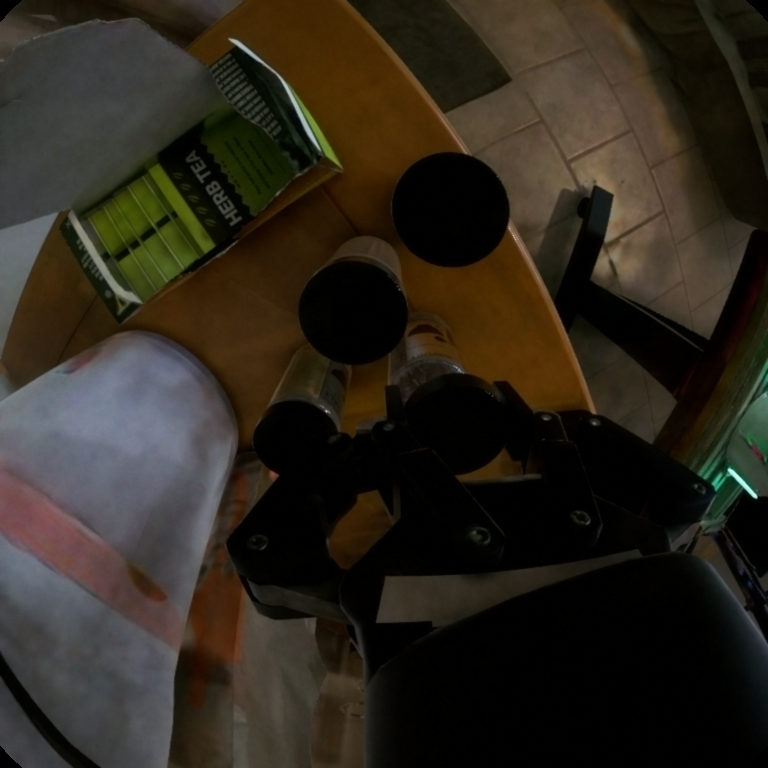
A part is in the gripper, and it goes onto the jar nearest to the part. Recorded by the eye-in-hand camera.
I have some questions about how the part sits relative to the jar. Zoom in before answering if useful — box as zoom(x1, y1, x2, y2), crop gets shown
zoom(330, 250, 540, 460)
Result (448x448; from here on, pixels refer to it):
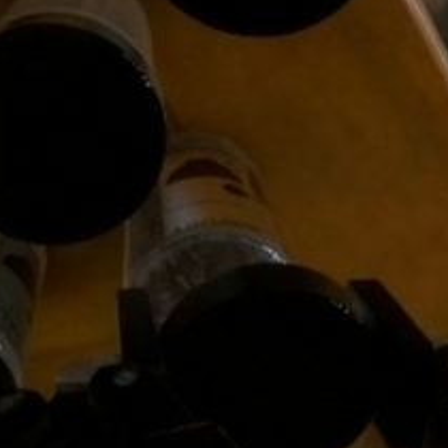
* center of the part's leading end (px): (263, 361)
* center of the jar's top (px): (215, 320)
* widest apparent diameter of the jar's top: 184 px
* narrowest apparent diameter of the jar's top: 154 px
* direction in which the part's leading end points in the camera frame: [0.03, -0.46, 0.89]
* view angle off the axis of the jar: 33°
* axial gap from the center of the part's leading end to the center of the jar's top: 26.0 mm
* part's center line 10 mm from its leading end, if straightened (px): (270, 392)
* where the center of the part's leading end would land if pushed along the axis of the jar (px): (247, 296)

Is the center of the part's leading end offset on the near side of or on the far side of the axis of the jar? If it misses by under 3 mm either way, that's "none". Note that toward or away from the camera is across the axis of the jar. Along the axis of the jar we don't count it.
near side

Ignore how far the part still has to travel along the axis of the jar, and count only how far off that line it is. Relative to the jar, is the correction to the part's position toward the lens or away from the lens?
Away from the lens

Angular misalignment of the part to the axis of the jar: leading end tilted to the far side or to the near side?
far side

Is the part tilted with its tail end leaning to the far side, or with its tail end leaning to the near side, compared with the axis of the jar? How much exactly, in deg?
3° to the near side

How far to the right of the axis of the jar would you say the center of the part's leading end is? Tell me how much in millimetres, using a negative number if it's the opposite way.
+8.4

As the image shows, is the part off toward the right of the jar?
Yes
